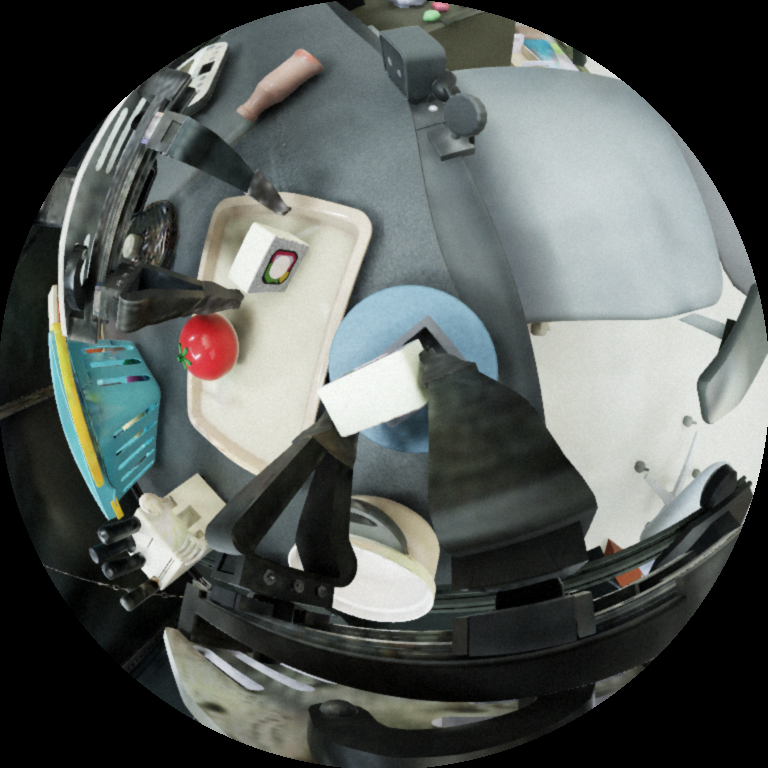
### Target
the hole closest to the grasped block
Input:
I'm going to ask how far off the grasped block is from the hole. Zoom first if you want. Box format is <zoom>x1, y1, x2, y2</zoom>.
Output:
<zoom>270, 270, 480, 480</zoom>
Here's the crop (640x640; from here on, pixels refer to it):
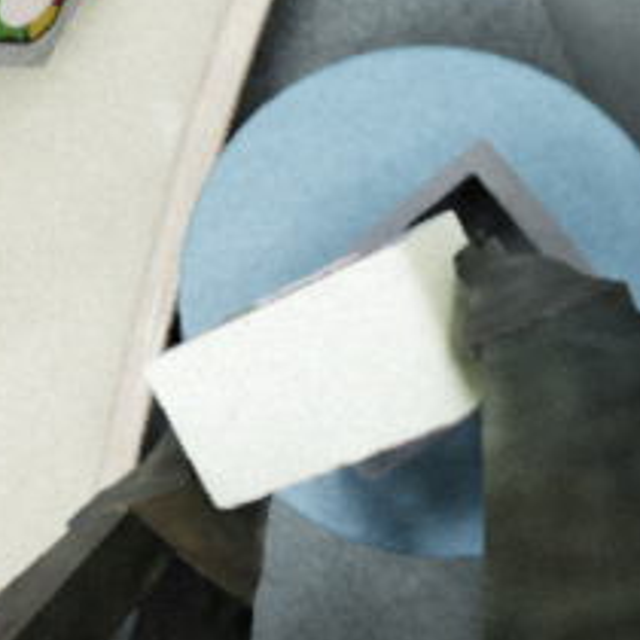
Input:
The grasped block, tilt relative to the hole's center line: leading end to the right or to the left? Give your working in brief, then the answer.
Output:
Leading end at [377, 319]
30 mm back along its center line: [308, 380]
If it were straight, that would be at [319, 379]
The difference has a component of 10.9 px to the left
At about 8.09 px/mm, that's 10.9 / 8.09 = 1.3 mm
Its tail end leans asin(1.3 / 30) = 2° that way, so its leading end points to the right
Answer: Right
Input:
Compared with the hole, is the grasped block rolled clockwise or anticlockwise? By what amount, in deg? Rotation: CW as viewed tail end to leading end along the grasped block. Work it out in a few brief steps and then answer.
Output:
Across its leading end, its midline runs from [346, 257] to [407, 381]
Matched to the hole, that would run from [332, 266] to [421, 373]
So it's rolled about 15° clockwise
Answer: 15 degrees clockwise
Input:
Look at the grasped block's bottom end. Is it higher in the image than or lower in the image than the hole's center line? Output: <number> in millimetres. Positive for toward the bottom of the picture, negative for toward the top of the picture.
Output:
-1.4
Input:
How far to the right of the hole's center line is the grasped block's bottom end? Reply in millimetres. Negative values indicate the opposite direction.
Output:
-5.9
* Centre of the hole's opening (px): [422, 321]
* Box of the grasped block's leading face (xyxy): [251, 206, 513, 420]
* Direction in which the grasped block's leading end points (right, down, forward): [0.30, -0.27, 0.91]
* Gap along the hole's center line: 6.4 mm
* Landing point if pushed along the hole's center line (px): [386, 310]
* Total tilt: 3 degrees
